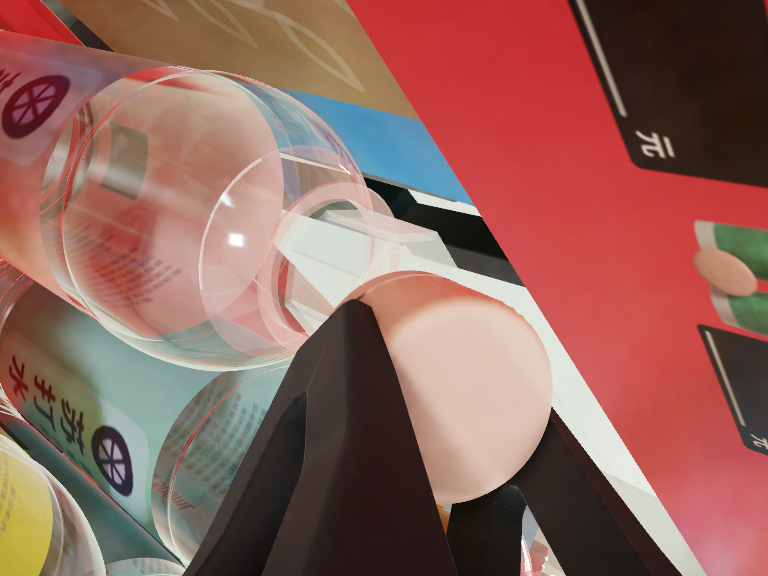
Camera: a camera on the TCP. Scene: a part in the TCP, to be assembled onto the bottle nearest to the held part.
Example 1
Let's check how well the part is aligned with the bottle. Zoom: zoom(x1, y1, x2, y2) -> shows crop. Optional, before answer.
zoom(170, 120, 600, 550)
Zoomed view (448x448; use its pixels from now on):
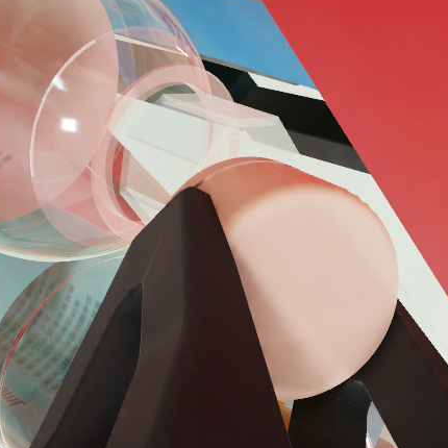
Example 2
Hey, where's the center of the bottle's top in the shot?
(246, 188)
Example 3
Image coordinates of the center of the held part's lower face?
(244, 256)
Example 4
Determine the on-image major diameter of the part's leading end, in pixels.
202 px
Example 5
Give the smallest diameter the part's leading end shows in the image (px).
180 px
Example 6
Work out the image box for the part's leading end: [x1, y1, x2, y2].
[147, 157, 334, 353]
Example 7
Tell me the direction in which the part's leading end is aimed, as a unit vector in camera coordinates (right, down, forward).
[-0.36, -0.17, 0.92]
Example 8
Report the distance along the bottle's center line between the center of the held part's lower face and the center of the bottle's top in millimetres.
8.0 mm
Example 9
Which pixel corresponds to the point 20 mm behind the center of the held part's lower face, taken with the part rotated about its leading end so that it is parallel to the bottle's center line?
(349, 306)
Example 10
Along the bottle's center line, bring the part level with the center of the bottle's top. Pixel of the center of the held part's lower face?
(208, 239)
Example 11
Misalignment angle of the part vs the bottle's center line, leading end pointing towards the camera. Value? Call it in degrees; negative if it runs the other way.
-23.3
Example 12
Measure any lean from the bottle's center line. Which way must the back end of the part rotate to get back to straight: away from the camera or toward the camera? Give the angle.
Away from the camera, 23.3°
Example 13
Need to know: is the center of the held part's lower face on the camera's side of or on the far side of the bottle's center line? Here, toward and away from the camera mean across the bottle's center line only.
Camera's side
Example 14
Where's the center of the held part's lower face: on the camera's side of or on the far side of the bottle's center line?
Camera's side
